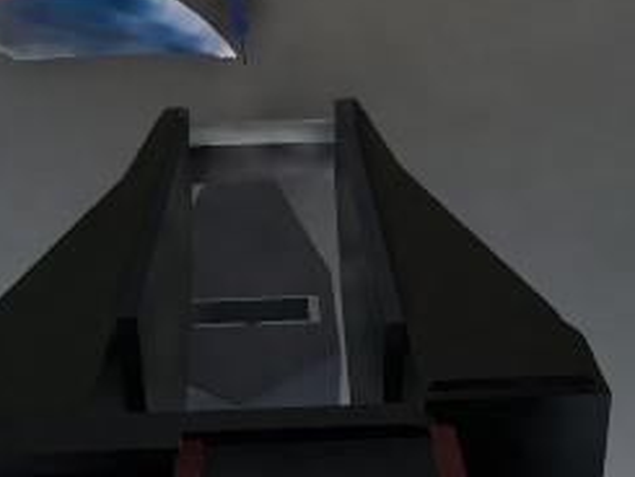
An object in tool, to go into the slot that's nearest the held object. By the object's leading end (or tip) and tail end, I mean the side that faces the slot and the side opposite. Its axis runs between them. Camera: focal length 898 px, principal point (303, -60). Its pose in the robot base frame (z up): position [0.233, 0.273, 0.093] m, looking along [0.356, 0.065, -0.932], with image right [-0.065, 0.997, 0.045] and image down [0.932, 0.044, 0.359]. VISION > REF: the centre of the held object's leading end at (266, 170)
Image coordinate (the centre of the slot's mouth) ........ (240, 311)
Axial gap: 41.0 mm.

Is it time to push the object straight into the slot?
No. Tilt the object's tail end 14° to the far side, pivoting on its leading end. Shift the object 6.0 mm left and 4.8 mm to the far side. Then push it straight in.
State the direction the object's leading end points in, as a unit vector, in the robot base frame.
[0.97, 0.06, -0.23]
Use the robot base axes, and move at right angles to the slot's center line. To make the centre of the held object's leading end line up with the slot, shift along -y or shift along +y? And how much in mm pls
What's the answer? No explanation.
6.1 mm -y
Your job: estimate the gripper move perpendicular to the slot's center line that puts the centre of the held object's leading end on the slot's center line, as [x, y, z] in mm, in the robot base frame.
[0.3, -6.1, -4.7]
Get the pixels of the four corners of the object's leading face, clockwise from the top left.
(193, 161), (338, 157), (341, 179), (191, 184)
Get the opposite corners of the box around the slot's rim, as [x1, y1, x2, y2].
[169, 297, 310, 326]
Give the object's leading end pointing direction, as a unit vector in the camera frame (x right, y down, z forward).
[-0.01, 0.82, 0.57]
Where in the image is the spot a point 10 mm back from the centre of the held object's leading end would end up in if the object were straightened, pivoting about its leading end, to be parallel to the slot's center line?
(266, 128)
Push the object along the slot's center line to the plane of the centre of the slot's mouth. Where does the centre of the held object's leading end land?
(267, 326)
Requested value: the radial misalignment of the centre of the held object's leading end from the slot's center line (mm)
7.7
